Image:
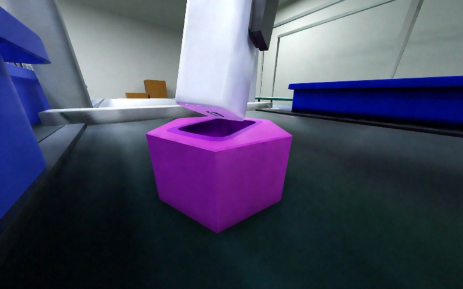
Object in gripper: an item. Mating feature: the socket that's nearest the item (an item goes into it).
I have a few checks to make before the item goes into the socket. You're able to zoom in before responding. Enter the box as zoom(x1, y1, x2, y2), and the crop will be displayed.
zoom(60, 0, 290, 230)
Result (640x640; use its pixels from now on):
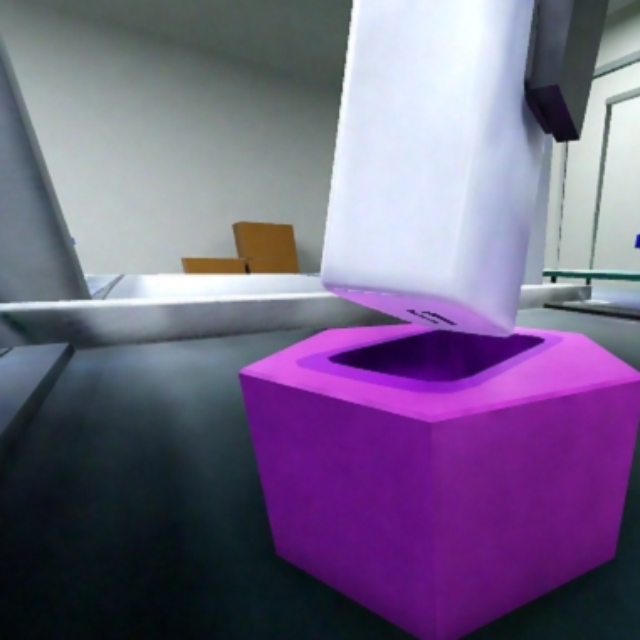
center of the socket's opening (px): [450, 347]
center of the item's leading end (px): [434, 318]
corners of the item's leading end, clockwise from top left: [303, 285], [457, 301], [518, 340], [422, 327]
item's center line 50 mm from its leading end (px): [475, 34]
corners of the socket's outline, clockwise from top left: [312, 359], [451, 326], [553, 337], [449, 386]
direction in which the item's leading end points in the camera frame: [-0.16, 0.98, 0.08]
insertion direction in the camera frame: [-0.02, 0.94, 0.35]
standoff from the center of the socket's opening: 6.4 mm
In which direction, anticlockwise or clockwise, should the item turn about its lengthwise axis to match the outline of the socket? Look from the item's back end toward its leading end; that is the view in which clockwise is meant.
clockwise
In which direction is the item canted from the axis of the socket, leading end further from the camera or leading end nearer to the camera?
nearer
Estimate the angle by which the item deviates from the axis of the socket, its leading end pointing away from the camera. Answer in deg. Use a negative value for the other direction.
-15
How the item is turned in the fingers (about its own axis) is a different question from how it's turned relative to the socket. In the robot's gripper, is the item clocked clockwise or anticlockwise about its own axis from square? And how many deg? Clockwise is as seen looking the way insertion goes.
anticlockwise, 8 deg
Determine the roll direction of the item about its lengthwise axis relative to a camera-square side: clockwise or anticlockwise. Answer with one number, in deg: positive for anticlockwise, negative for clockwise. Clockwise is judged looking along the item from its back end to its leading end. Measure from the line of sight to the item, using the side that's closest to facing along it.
-25
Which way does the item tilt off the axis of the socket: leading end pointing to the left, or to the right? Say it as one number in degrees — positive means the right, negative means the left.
-9
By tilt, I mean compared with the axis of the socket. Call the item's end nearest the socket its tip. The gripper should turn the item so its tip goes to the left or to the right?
So the tip goes to the right.
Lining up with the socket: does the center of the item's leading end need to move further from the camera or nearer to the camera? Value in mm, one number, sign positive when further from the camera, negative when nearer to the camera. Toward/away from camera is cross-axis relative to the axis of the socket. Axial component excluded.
4.8
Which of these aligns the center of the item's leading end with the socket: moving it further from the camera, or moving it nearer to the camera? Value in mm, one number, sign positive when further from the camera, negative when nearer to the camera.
4.8
